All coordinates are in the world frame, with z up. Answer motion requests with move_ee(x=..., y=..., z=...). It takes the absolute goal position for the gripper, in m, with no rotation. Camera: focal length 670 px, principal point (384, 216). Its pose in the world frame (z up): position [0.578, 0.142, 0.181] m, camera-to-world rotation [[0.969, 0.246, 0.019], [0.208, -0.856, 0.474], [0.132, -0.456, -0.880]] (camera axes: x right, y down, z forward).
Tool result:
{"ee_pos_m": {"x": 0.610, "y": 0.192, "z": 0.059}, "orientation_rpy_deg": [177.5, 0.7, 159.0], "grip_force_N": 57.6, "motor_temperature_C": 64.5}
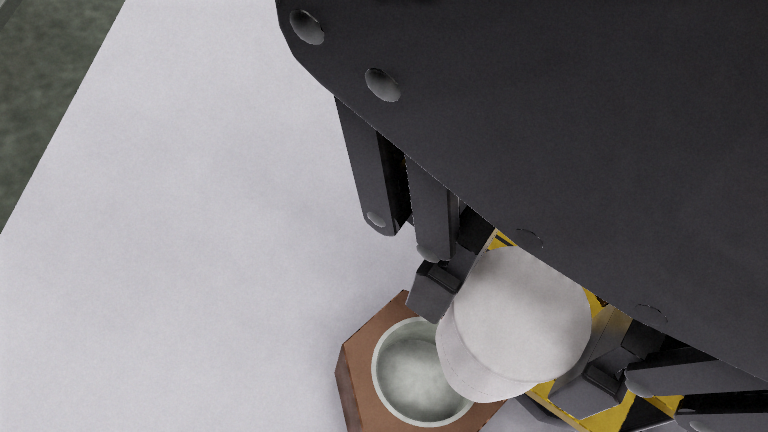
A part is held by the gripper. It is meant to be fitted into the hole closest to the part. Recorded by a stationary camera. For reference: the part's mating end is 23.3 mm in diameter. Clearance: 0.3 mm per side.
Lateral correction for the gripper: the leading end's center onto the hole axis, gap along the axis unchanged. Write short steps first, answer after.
Now at {"x": 0.610, "y": 0.192, "z": 0.059}
Move by {"x": -0.010, "y": -0.003, "z": 0.000}
x: 0.610 - 0.010 = 0.600
y: 0.192 - 0.003 = 0.189
z: 0.059 + 0.000 = 0.059
Answer: move_ee(x=0.600, y=0.189, z=0.059)
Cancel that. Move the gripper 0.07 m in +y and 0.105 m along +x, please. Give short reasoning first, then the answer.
Now at {"x": 0.610, "y": 0.192, "z": 0.059}
Move by {"x": 0.105, "y": 0.070, "z": 0.000}
x: 0.610 + 0.105 = 0.715
y: 0.192 + 0.070 = 0.262
z: 0.059 + 0.000 = 0.059
Answer: move_ee(x=0.715, y=0.262, z=0.059)
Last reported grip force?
57.6 N
